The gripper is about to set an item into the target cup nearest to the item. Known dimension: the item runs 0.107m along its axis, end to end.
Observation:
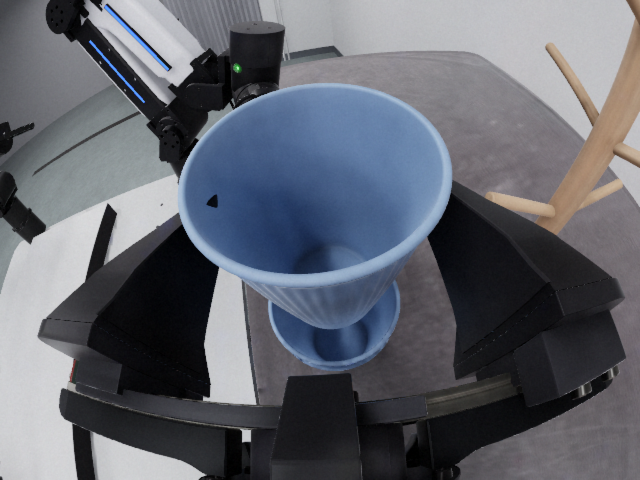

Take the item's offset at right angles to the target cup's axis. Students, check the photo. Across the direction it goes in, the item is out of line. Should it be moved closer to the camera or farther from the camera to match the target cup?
Closer
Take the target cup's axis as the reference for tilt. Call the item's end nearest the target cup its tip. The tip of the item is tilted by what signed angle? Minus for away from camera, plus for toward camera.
-3.3°
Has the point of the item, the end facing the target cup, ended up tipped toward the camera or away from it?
Away from it
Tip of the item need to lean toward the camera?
Yes
